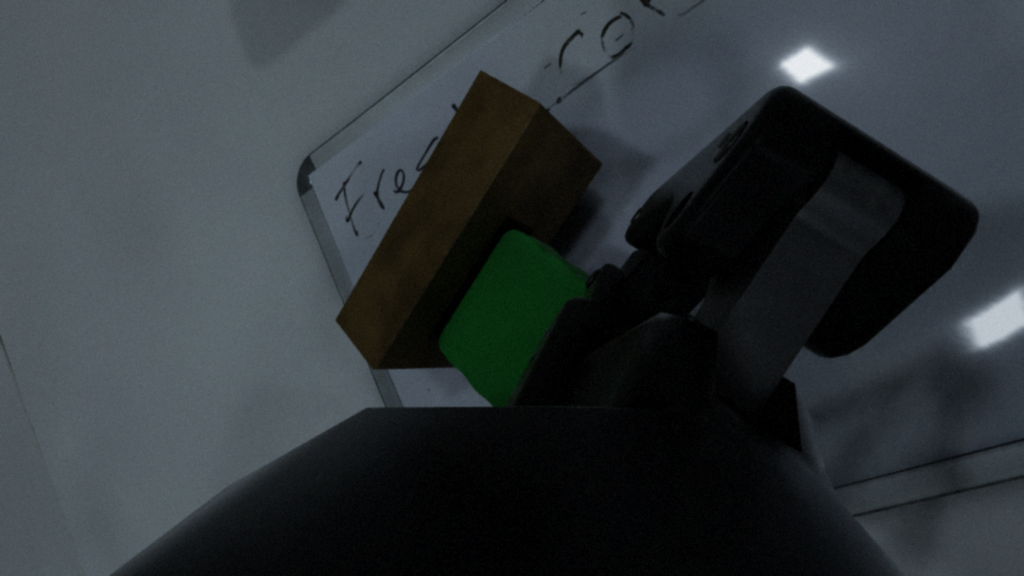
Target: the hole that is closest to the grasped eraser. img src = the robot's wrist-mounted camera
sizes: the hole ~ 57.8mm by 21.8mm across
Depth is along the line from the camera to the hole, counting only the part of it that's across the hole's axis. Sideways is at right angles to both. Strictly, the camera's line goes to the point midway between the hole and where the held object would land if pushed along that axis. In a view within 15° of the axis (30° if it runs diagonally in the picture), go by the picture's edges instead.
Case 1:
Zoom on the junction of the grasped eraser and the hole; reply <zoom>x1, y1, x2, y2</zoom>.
<zoom>320, 190, 530, 400</zoom>
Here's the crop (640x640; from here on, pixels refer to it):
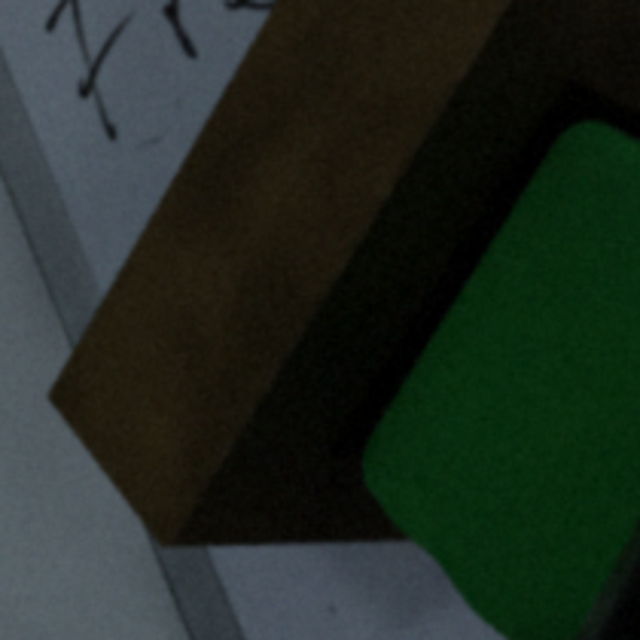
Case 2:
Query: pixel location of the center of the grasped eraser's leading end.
(506, 303)
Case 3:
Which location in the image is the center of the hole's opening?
(493, 285)
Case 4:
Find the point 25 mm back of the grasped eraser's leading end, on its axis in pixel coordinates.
(630, 418)
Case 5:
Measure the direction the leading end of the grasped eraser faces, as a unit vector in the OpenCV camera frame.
[-0.63, -0.55, 0.55]
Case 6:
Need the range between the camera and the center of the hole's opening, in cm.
18.5 cm
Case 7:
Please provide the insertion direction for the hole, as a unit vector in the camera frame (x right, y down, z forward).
[-0.65, -0.57, 0.50]
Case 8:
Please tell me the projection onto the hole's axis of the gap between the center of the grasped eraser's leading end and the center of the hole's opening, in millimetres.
3.2 mm
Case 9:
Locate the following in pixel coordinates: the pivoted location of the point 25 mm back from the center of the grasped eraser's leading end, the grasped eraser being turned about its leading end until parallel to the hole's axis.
(635, 422)
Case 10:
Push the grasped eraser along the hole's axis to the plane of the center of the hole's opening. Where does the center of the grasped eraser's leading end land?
(491, 289)
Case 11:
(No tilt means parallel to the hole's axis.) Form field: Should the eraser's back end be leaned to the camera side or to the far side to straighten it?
The back end should be leaned 4° to the far side.
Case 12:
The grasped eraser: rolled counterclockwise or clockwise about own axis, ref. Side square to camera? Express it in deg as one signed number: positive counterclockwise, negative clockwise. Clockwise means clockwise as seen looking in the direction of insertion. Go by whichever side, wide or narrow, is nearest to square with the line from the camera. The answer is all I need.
+17
